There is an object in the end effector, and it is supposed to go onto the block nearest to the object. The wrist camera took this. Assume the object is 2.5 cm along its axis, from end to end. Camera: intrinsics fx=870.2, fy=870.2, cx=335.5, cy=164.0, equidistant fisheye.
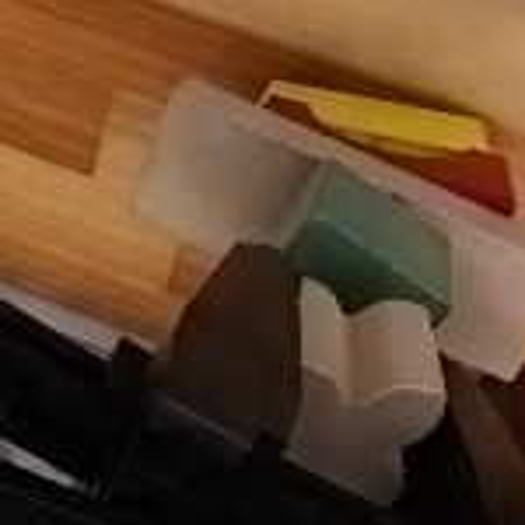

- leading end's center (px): [334, 350]
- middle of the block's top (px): [337, 324]
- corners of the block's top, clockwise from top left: [314, 215], [456, 310], [356, 418], [223, 334]
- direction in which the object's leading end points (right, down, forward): [-0.02, -0.34, 0.94]
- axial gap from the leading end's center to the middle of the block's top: 8.6 mm
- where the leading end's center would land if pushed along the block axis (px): [339, 323]
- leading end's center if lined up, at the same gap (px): [331, 351]
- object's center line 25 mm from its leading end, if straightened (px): [314, 448]
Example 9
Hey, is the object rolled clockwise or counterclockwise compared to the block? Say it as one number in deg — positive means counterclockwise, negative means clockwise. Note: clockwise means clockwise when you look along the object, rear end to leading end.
18
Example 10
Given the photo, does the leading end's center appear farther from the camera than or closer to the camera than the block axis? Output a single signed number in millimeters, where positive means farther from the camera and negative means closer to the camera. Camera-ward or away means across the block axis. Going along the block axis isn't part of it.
-0.2
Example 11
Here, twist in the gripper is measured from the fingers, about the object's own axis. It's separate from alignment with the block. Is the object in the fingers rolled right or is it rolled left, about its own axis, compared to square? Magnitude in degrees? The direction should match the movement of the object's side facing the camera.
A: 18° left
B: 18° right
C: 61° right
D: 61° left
A
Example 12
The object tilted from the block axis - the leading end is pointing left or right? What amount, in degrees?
left, 7°
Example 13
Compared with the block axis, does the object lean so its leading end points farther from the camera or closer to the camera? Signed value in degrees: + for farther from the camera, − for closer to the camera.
2
